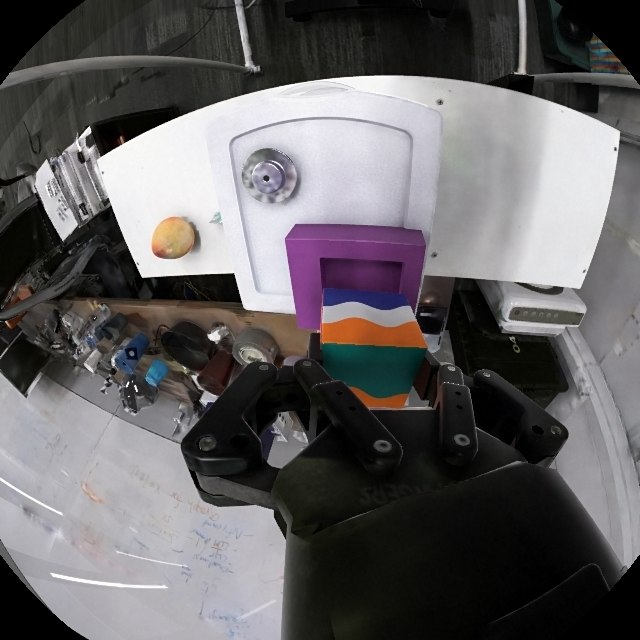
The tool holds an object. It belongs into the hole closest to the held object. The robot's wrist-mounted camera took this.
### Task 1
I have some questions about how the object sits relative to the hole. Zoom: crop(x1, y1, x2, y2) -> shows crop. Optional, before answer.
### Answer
crop(260, 220, 490, 450)
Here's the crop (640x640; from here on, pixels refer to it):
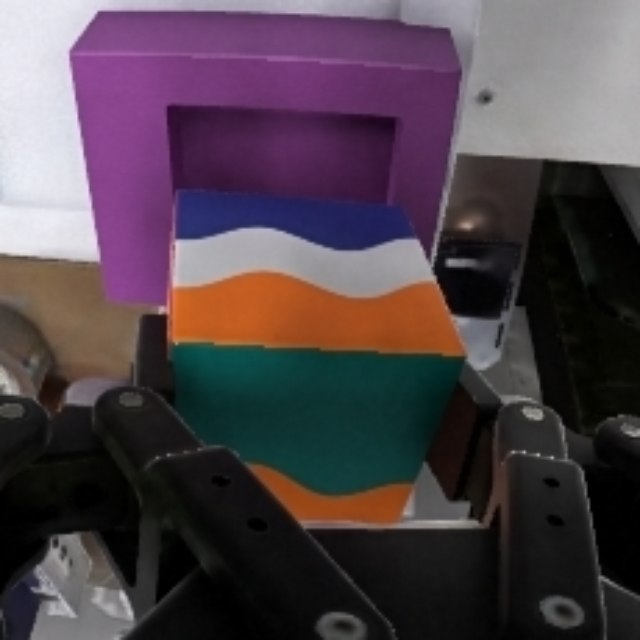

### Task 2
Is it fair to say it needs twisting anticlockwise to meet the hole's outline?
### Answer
Yes

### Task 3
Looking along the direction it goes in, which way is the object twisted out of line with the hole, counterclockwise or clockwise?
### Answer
It's twisted 6° clockwise out of line.

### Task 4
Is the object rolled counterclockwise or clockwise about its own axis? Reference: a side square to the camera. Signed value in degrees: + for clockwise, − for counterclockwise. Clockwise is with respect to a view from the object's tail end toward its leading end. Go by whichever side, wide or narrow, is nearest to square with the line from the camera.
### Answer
15

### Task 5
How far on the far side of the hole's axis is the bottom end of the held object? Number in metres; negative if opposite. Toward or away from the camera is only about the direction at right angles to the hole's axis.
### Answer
0.0068

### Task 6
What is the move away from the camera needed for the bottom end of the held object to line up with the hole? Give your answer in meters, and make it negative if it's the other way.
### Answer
-0.0068

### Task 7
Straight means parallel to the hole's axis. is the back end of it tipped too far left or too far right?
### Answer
right

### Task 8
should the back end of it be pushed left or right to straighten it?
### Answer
left

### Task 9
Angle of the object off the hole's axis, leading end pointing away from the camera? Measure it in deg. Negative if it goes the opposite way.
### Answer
7

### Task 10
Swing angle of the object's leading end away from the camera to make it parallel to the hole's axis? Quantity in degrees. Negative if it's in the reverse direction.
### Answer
-7

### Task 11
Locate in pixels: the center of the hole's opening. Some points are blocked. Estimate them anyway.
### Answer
x=281, y=206

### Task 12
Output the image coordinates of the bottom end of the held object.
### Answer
x=277, y=289

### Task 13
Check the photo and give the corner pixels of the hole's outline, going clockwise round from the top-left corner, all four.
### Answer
x=165, y=104, x=403, y=117, x=379, y=297, x=179, y=281

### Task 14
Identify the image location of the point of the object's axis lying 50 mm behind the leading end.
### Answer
x=296, y=430

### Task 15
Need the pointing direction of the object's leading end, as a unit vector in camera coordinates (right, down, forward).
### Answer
[0.03, -0.58, 0.82]

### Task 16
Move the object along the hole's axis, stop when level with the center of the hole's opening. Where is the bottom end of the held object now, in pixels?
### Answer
x=285, y=226

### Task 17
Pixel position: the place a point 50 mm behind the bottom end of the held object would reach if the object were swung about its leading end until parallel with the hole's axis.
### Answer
x=255, y=444
